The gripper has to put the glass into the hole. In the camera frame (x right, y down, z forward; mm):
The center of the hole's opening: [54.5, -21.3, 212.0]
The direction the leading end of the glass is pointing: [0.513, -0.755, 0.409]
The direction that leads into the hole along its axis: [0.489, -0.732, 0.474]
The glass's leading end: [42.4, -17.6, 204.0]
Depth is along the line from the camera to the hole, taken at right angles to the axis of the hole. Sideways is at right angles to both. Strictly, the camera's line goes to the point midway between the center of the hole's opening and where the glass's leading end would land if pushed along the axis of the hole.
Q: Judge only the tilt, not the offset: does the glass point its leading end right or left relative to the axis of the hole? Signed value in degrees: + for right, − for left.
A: 1
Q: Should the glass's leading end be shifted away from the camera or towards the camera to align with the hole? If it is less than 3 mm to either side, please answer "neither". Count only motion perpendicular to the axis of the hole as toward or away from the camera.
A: away
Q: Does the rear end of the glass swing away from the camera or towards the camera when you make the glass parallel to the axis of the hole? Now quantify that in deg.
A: towards, 4 degrees
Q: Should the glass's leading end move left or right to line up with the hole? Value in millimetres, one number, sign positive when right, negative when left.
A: 7
